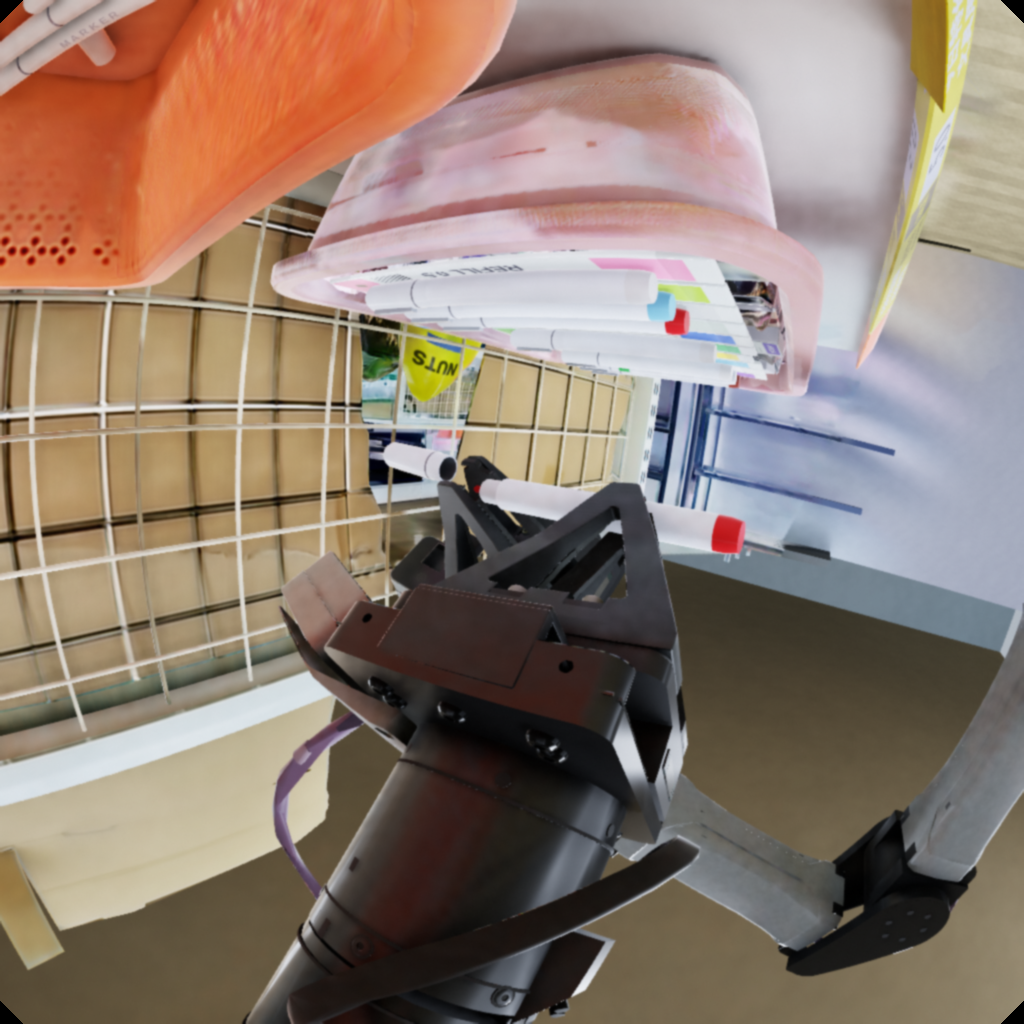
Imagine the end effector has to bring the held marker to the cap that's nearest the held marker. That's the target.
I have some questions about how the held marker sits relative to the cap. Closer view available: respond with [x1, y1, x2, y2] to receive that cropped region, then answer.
[420, 410, 560, 550]
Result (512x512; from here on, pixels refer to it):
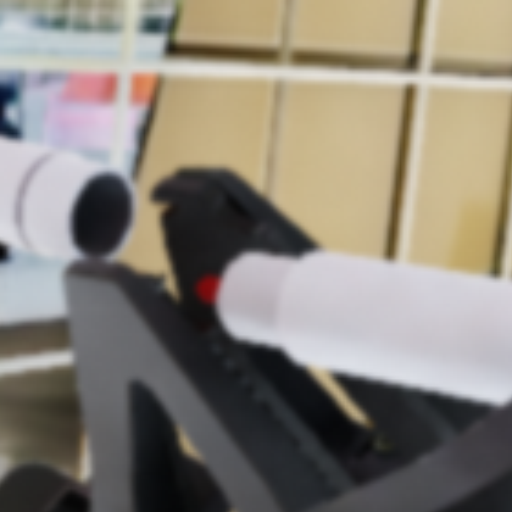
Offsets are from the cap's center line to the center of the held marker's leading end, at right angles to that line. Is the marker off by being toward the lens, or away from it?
Toward the lens, 1.8 mm.
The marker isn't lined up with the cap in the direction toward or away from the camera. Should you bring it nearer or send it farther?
Farther
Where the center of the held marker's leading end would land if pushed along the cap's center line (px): (81, 252)
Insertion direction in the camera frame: [-0.79, -0.25, 0.55]
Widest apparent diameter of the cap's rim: 89 px
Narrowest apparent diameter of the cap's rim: 60 px
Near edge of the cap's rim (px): (72, 207)
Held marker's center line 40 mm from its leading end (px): (471, 336)
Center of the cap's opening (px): (101, 216)
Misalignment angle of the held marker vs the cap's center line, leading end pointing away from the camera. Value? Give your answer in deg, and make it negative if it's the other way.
+4
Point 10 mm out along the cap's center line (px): (158, 231)
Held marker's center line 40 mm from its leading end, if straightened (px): (476, 369)
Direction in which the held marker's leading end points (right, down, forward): [-0.78, -0.16, 0.61]
